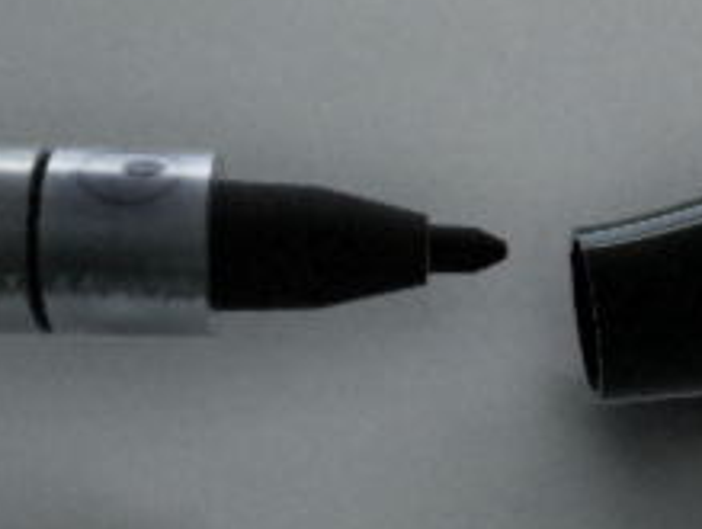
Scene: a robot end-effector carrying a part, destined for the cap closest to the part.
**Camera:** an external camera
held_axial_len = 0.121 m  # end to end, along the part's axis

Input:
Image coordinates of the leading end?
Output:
(508, 250)
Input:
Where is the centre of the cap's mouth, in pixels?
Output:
(585, 316)
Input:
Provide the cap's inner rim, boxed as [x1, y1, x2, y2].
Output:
[572, 239, 599, 392]
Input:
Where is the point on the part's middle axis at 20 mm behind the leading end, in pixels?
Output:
(265, 245)
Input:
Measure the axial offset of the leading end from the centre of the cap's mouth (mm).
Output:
6.2
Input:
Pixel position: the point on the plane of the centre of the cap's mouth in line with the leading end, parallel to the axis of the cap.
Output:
(581, 241)
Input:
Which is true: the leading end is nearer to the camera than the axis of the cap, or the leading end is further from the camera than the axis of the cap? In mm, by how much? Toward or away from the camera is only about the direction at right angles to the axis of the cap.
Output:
Unclear from this view: probably between 10.0 mm nearer and 1.0 mm further. A closer look or another angle would help.
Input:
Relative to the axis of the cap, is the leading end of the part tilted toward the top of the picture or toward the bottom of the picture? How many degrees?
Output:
8 deg down
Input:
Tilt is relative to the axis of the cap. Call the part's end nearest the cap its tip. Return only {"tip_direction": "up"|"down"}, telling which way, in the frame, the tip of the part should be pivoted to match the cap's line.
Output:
{"tip_direction": "up"}
